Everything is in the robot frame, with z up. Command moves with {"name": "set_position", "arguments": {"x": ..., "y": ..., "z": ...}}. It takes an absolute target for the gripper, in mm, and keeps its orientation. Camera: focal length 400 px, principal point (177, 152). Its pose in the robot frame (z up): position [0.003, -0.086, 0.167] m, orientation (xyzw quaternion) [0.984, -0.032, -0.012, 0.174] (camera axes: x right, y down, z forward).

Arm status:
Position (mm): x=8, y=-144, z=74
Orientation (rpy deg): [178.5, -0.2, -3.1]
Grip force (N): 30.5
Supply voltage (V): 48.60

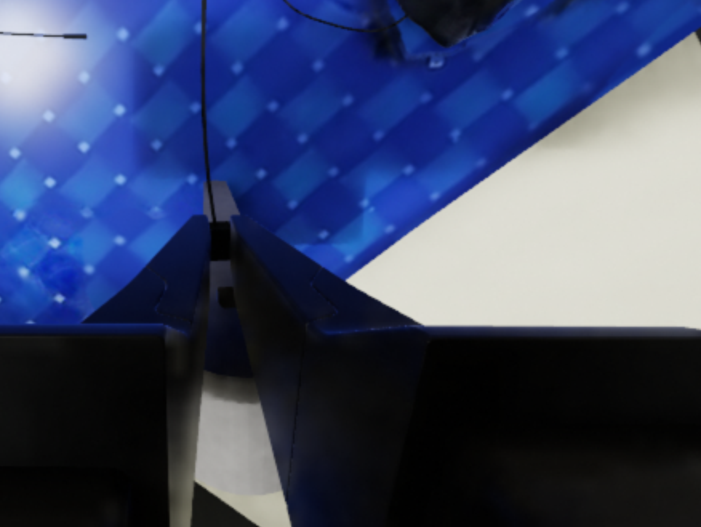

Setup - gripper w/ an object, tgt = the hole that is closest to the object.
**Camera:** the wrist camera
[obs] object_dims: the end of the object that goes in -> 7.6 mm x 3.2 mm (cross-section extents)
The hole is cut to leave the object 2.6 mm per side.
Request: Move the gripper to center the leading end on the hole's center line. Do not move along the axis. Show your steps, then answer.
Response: Now at x=8, y=-144, z=74
Move by x=5, y=0, z=3
x: 8 + 5 = 13
y: -144 + 0 = -144
z: 74 + 3 = 77
Final answer: {"name": "set_position", "arguments": {"x": 13, "y": -144, "z": 77}}

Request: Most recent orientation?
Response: [178.5, -0.2, -3.1]
